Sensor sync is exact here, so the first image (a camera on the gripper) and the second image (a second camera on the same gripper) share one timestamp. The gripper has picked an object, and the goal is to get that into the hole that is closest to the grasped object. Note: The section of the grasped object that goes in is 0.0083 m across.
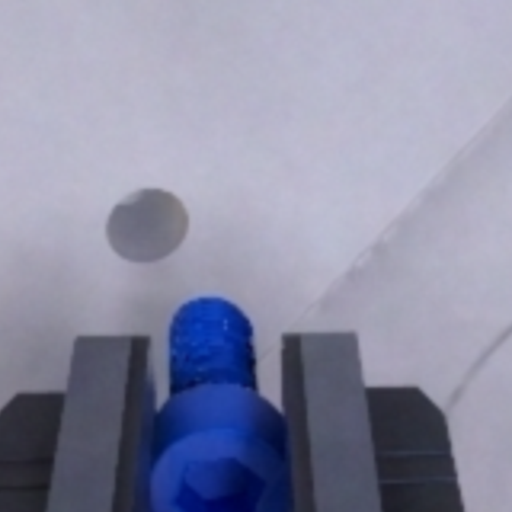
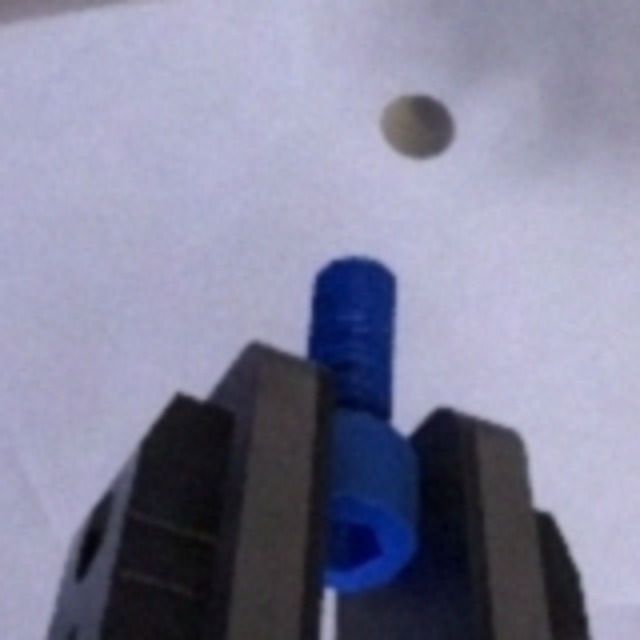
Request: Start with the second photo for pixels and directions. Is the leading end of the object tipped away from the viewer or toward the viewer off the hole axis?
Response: toward
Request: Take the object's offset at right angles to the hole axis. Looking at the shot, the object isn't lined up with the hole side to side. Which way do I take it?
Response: Right
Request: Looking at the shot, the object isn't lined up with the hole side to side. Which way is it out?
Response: Left
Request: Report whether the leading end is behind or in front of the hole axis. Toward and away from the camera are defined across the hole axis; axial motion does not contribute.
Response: behind
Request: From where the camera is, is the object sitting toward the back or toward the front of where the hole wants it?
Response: back
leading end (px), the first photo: [210, 332]
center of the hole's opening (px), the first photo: [148, 226]
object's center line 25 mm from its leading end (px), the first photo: [219, 471]
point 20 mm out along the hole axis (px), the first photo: [185, 319]
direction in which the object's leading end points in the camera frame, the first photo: [-0.04, -0.35, 0.94]
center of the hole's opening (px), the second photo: [417, 127]
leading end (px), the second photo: [355, 281]
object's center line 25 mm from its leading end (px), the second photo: [337, 509]
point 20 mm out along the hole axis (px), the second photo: [389, 227]
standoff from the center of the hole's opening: 27 mm
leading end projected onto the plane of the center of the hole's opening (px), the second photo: [399, 137]
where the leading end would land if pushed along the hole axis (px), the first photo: [157, 205]
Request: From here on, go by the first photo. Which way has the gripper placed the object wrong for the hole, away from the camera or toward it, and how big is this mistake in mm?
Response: Toward the camera, 2 mm.
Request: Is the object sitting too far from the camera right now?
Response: No
